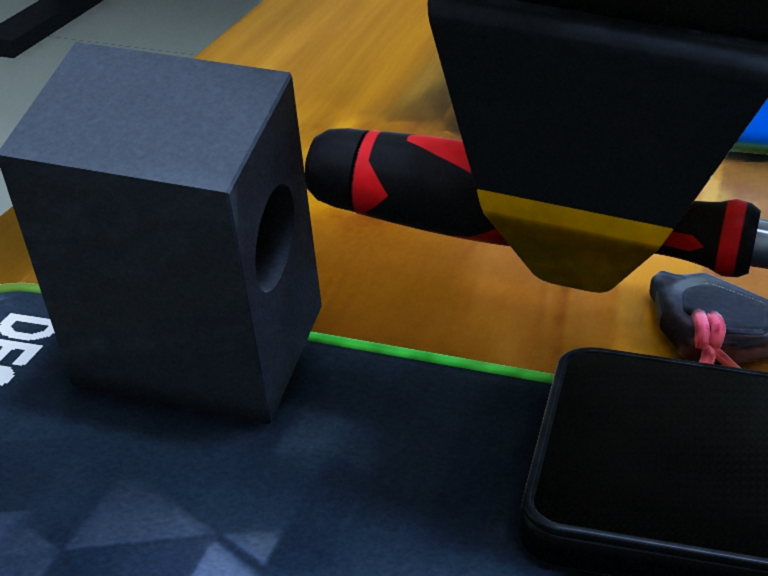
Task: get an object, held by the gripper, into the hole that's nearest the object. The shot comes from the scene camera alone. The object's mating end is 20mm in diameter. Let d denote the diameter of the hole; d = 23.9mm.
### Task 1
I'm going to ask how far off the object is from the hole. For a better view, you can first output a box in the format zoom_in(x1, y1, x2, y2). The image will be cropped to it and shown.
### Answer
zoom_in(140, 0, 580, 440)
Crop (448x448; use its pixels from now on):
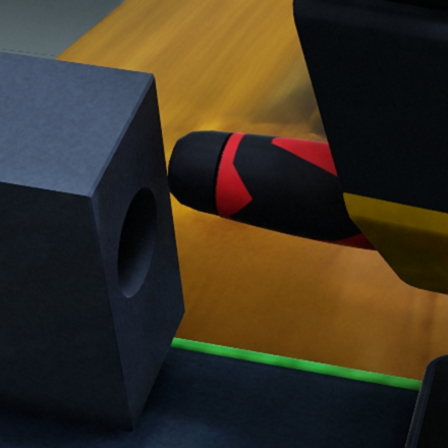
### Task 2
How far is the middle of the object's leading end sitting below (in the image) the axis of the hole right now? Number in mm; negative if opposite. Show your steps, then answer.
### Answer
Leading end at [171, 164], hole at [137, 242]
Gap along the axis ≈ 5.2 mm
Pushed straight in, it lands at [148, 160]
Its miss has a component of 82.2 px up in the image
Scale that way ≈ 4.7 px/mm
Offset = 82.2 / 4.7 = 17.5 mm
Answer: -17.5
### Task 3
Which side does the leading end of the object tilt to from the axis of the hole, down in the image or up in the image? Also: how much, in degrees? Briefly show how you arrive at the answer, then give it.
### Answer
Leading end at [171, 164]
30 mm back along its center line: [308, 189]
If it were straight, that would be at [308, 186]
The difference has a component of 3.7 px down in the image
At about 4.85 px/mm, that's 3.7 / 4.85 = 0.8 mm
Its back end leans asin(0.8 / 30) = 2° that way, so its leading end points up in the image
Answer: up, 2°
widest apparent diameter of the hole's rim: 112 px
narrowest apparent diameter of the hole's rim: 35 px
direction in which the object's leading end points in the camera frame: [-0.95, -0.19, 0.23]
